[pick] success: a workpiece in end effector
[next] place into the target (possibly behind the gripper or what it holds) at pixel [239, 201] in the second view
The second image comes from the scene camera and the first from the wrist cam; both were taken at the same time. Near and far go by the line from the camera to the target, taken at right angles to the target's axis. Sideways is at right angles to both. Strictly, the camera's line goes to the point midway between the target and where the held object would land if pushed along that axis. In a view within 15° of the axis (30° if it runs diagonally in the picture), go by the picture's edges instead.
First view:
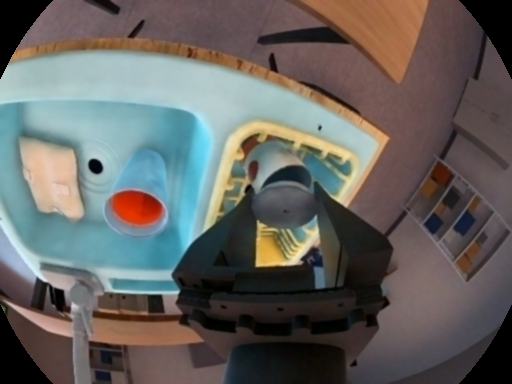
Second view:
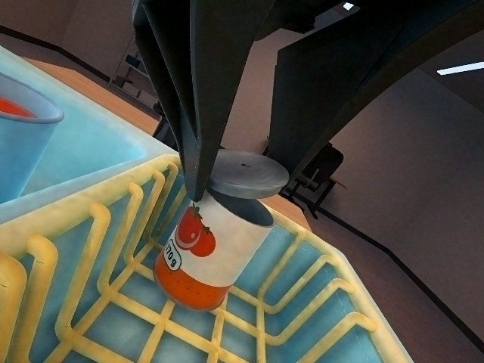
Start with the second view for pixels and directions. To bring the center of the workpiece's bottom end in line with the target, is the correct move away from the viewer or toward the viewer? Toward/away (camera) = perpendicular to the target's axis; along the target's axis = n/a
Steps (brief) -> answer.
The second view: leading end at (241, 178), target at (239, 201)
The first view: leading end at (284, 202), target at (286, 189)
Let g be the gap along the axis, d the offset away from the second view's camera, and s the offset to the right in the second view
s ≈ -5.7 mm
In the second view it looks 9.9 mm out along the axis: 0.96 g + 0.29 d + 0.01 s = 9.9
In the first view it looks -6.6 mm across the axis (right is positive): 0.85 d + 0.52 s = -6.6
Solving: g = 11.7 mm, d = -4.3 mm
Answer: Away
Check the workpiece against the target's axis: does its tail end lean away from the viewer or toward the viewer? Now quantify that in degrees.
Toward, 14 degrees
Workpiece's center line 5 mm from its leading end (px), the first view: (285, 208)
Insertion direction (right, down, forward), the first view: [-0.32, -0.62, 0.72]
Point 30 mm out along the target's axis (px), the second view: (270, 153)
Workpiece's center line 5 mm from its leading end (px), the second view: (242, 169)
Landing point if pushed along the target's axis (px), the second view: (229, 197)
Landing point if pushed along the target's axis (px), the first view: (278, 192)
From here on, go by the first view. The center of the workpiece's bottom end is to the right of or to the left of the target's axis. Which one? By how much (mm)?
Left, 6.6 mm
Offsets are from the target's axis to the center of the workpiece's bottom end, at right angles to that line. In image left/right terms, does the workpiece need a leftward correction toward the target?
No
